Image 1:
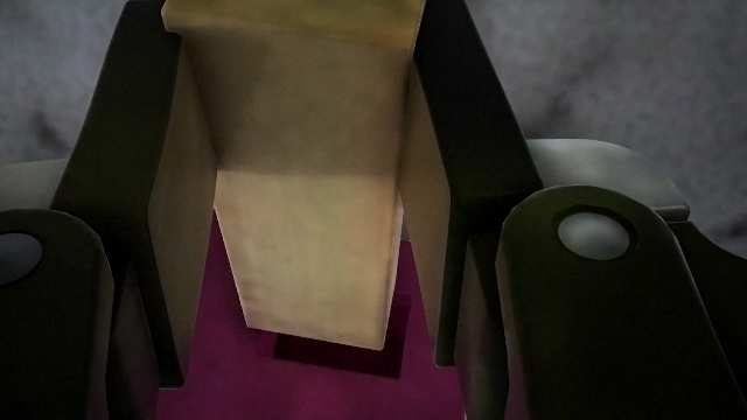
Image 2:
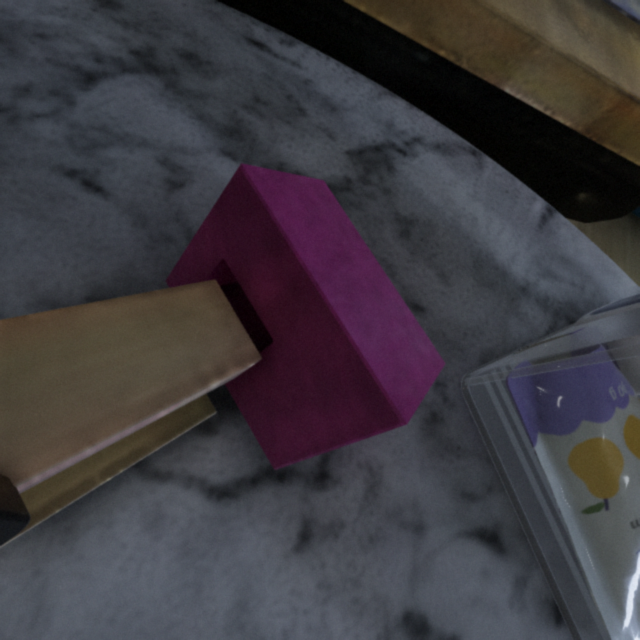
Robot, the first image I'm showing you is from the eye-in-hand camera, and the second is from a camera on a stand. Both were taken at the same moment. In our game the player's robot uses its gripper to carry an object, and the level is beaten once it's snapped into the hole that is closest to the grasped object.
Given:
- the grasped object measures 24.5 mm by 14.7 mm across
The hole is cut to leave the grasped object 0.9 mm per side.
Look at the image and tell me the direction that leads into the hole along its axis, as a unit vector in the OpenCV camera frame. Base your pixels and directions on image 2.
[0.55, -0.25, 0.80]
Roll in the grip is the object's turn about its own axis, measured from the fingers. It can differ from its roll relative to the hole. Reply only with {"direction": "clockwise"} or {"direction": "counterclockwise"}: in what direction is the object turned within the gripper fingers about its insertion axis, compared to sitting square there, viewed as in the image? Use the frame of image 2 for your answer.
{"direction": "clockwise"}
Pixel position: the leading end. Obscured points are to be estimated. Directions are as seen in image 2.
(225, 330)
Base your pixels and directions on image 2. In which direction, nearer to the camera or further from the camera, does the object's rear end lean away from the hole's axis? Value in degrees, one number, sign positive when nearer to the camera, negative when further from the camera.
0.3
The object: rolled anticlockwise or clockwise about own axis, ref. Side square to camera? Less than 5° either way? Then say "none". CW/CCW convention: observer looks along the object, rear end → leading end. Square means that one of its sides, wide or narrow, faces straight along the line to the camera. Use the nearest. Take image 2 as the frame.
anticlockwise
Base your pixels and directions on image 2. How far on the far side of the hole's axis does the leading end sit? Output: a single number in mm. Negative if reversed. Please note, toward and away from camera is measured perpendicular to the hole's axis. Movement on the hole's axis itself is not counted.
1.5
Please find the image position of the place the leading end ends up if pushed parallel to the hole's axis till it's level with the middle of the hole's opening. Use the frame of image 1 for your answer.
(323, 309)
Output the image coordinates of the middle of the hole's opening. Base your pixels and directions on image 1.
(336, 324)
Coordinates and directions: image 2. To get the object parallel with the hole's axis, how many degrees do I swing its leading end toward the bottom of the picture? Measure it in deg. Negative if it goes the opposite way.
0.7
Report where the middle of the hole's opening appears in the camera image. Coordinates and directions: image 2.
(233, 314)
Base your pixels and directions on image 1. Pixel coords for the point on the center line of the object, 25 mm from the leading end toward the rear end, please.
(318, 231)
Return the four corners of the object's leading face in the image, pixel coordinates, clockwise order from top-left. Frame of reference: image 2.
(216, 278), (263, 358), (235, 378), (192, 305)
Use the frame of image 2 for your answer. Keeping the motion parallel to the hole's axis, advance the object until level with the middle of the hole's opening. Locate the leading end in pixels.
(233, 327)
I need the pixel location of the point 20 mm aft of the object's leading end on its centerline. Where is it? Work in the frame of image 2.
(155, 355)
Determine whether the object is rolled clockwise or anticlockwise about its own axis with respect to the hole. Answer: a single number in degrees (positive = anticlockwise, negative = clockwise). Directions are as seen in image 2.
-1.1
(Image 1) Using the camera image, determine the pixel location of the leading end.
(322, 302)
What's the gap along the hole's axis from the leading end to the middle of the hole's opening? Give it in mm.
2.8 mm
